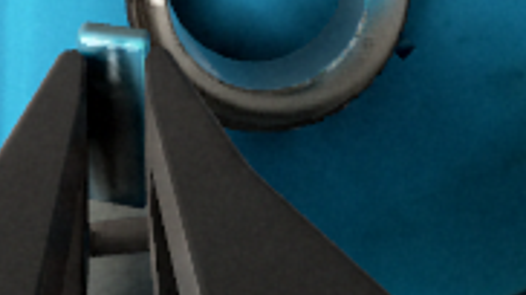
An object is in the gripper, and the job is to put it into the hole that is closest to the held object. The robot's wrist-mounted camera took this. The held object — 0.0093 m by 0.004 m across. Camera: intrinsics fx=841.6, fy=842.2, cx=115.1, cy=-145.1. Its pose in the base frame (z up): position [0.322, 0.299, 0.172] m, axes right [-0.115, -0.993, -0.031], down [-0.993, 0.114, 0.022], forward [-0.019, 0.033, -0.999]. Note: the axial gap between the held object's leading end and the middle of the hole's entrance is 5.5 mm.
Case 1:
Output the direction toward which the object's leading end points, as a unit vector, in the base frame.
[-0.90, 0.10, -0.43]

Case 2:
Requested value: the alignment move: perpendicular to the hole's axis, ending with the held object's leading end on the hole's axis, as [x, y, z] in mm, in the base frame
[-0.8, -0.1, 1.9]

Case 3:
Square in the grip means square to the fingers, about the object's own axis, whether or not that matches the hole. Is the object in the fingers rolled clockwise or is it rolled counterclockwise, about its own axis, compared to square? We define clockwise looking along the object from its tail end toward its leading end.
clockwise

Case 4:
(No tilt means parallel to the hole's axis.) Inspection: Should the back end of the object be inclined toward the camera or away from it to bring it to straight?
The back end should be inclined 4° away from the camera.

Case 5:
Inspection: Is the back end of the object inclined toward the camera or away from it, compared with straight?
The back end is inclined 4° toward the camera.

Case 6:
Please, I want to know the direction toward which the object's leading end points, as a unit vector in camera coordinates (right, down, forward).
[0.02, 0.90, 0.45]

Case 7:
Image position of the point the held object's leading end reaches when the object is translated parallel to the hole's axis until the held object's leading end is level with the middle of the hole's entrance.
(122, 224)

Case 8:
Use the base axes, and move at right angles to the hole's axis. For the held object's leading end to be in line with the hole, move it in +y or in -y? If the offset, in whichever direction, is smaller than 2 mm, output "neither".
neither

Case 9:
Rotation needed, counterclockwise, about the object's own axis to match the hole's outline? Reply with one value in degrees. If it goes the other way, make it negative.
+17

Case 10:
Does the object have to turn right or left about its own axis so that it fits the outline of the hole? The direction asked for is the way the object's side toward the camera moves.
right

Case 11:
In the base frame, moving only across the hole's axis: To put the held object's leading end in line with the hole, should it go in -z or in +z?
+z

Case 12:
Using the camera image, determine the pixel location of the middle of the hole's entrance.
(123, 236)

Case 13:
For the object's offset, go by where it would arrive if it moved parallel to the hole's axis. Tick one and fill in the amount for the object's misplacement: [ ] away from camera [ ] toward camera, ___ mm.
Away from camera, 2.1 mm

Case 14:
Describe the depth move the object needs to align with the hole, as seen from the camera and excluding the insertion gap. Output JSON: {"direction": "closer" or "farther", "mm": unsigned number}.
{"direction": "closer", "mm": 2.1}

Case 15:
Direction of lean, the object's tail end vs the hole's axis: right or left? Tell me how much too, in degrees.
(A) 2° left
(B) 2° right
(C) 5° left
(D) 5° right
D

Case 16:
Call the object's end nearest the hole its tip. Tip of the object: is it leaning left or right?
Left.

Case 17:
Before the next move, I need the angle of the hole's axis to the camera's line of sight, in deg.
43°

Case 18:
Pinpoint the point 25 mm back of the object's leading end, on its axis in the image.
(113, 57)

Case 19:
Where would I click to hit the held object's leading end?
(117, 196)
